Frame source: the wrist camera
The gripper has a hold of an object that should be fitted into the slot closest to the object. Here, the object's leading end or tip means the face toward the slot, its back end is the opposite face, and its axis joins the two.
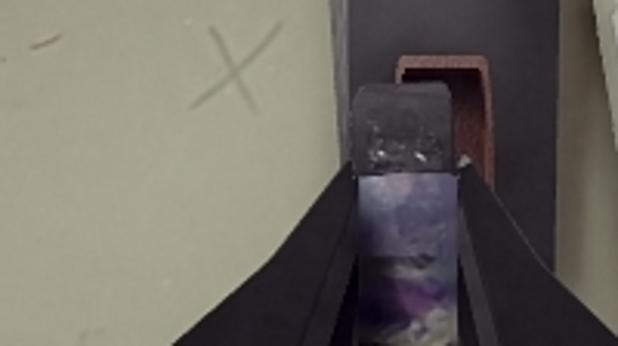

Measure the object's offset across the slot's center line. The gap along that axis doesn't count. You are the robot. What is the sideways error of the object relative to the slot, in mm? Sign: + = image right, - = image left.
-7 mm
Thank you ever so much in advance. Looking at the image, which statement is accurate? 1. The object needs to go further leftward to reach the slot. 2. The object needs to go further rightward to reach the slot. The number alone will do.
2
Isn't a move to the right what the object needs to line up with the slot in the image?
Yes
